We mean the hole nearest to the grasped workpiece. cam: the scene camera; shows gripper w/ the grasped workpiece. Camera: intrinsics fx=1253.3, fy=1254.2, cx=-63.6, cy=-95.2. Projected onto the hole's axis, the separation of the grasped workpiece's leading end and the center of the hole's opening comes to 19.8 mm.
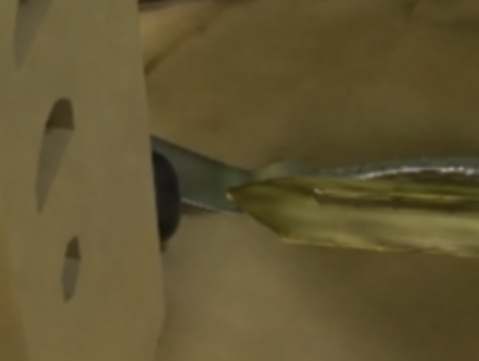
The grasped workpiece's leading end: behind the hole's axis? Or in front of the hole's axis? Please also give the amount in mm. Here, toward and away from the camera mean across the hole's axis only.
behind, 1.5 mm
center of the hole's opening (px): x=53, y=142
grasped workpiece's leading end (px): x=227, y=193
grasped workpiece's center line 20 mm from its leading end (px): x=421, y=213
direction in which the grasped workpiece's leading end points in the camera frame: [-0.92, -0.01, 0.40]
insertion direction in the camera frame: [-0.93, -0.05, 0.38]
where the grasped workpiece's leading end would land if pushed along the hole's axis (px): x=54, y=171
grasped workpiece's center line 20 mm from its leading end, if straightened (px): x=421, y=219
